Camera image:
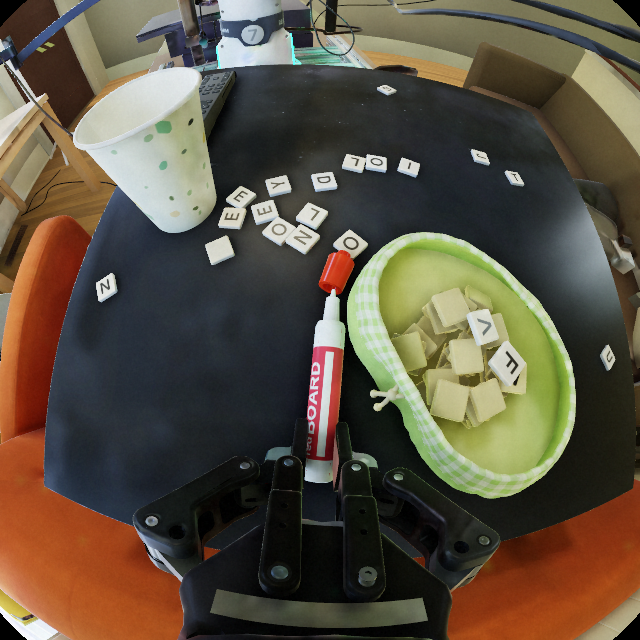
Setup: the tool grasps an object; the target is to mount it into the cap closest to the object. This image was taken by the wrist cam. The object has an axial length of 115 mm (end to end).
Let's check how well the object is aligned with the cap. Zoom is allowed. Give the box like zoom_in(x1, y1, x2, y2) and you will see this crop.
zoom_in(290, 260, 390, 360)
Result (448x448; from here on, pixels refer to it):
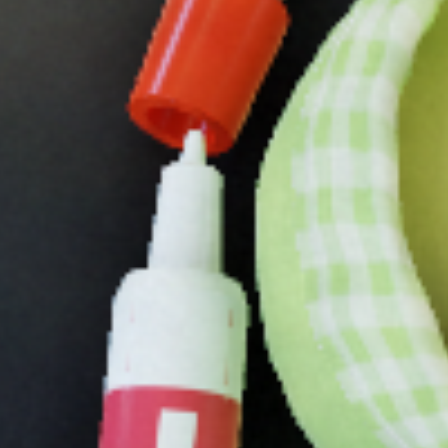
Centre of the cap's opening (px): (180, 126)
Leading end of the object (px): (195, 132)
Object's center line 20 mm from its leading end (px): (184, 268)
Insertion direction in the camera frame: [0.36, -0.88, 0.31]
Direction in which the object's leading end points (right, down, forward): [0.09, -0.95, 0.29]
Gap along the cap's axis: 3.0 mm
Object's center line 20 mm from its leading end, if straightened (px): (144, 258)
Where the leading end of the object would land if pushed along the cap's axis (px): (202, 114)
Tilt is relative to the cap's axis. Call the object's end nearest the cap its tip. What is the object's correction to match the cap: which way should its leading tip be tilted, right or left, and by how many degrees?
Right, 16 degrees
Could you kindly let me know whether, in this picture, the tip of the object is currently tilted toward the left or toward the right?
The tip is tilted toward the left.
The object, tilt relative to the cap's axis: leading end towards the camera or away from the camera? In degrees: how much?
0°
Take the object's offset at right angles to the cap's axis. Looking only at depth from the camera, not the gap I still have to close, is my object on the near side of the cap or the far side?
It's on the near side.
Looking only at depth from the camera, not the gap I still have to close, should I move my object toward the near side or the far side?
Toward the far side.
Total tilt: 16°
